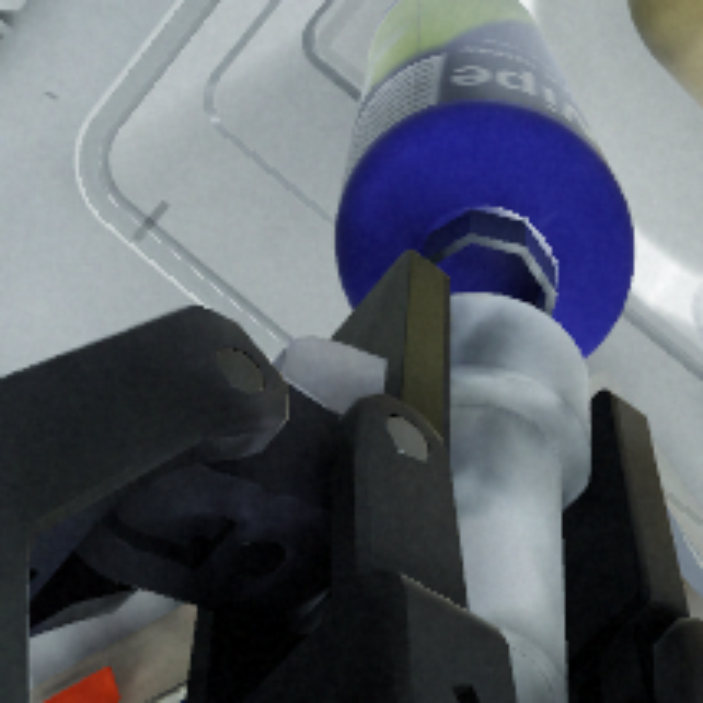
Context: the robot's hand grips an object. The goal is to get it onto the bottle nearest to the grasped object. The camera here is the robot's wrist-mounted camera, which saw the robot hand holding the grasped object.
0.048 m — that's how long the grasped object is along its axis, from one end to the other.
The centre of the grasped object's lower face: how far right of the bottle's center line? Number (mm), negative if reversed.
1

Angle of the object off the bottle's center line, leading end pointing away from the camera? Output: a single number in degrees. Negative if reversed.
-12
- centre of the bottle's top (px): [482, 304]
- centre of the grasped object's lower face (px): [482, 380]
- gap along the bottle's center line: 26 mm
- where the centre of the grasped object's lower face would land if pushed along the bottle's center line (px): [486, 303]
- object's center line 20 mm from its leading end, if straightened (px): [478, 458]
